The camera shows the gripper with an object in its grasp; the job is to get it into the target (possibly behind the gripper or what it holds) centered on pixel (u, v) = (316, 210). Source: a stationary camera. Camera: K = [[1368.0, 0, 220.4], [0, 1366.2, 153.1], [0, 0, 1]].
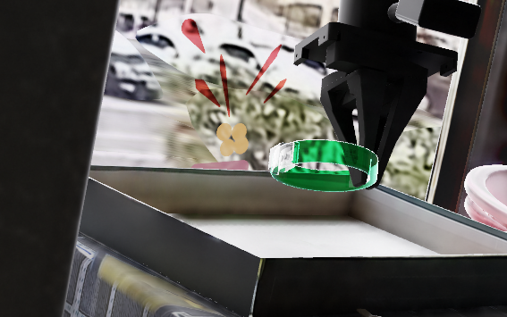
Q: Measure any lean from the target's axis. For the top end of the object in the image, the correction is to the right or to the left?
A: right
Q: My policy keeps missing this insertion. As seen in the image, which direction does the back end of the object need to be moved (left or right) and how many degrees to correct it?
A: Right, 7 degrees
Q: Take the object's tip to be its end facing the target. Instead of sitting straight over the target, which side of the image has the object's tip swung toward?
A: Right
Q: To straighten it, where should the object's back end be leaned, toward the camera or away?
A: It should be leaned toward the camera.
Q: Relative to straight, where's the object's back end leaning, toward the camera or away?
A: It's leaning away from the camera.
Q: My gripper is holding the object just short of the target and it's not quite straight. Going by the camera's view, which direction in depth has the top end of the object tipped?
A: Away from the camera
